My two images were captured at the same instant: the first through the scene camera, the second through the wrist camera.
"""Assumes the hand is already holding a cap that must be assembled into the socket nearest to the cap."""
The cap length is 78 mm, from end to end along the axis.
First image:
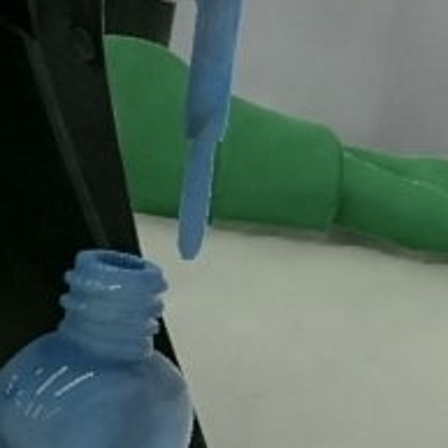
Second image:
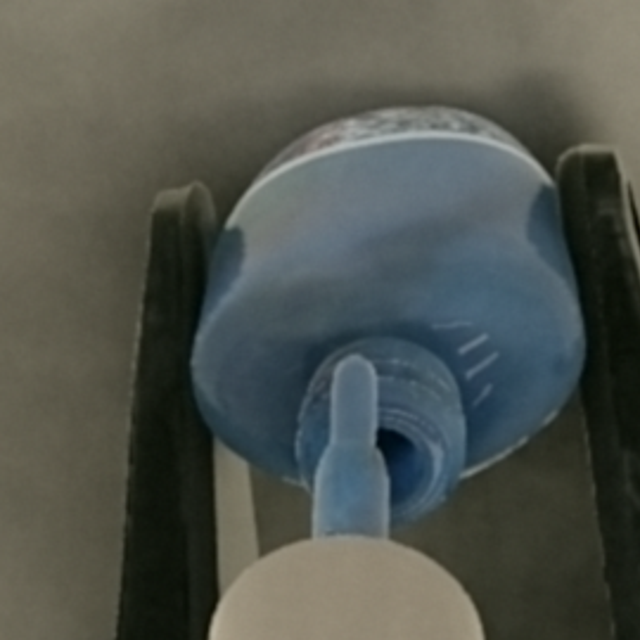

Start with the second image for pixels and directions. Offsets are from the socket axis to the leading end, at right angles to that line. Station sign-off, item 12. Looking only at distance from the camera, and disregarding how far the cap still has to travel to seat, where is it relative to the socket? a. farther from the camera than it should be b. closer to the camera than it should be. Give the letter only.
b

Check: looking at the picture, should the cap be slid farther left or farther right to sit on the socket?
Farther right

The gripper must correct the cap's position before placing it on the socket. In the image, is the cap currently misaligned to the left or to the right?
To the left

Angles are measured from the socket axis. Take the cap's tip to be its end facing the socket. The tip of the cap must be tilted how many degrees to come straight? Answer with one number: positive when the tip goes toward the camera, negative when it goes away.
-5.8°

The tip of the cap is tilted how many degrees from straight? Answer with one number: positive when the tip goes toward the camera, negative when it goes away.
+5.8°

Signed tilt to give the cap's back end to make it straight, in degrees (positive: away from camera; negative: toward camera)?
-5.8°
